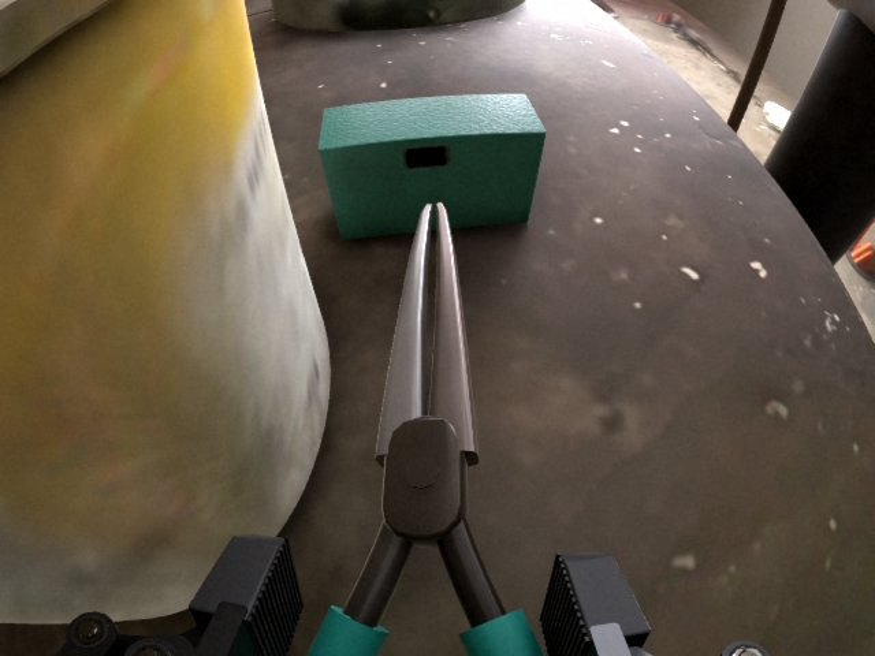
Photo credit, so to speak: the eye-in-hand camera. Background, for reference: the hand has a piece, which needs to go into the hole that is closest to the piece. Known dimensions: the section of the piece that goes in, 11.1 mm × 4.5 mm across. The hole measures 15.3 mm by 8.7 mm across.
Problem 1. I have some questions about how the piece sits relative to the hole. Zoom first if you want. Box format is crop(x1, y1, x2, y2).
crop(290, 80, 550, 340)
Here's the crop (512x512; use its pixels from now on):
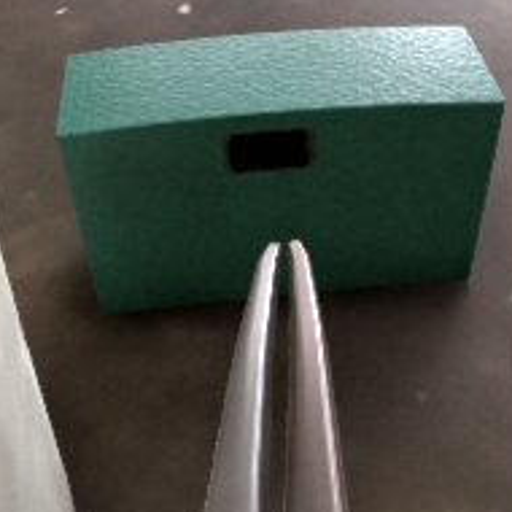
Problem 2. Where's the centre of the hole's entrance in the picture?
[269, 151]
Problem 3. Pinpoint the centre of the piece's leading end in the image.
[284, 247]
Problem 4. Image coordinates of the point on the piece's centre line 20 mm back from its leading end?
[282, 327]
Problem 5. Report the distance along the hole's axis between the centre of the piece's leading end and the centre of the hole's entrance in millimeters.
29.5 mm
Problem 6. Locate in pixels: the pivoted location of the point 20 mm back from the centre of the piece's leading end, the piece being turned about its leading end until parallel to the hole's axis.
[301, 342]
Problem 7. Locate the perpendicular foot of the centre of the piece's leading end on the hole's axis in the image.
[289, 259]
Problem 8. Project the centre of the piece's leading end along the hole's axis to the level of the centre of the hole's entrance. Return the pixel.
[265, 139]
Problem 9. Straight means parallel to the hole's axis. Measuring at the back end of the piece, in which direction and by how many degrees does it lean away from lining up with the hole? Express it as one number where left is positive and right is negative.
+6°
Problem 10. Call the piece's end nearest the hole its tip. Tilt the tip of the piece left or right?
Left
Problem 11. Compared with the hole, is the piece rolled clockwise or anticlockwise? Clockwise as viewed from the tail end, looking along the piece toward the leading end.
Anticlockwise
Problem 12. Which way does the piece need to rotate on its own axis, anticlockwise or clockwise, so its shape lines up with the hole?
Clockwise
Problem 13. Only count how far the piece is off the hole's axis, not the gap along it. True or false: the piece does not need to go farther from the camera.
False
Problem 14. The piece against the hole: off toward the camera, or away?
toward the camera
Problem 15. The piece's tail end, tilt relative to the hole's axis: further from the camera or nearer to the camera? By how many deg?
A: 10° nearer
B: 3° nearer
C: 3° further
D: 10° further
A
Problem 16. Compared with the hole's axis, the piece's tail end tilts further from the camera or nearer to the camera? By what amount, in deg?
10° nearer
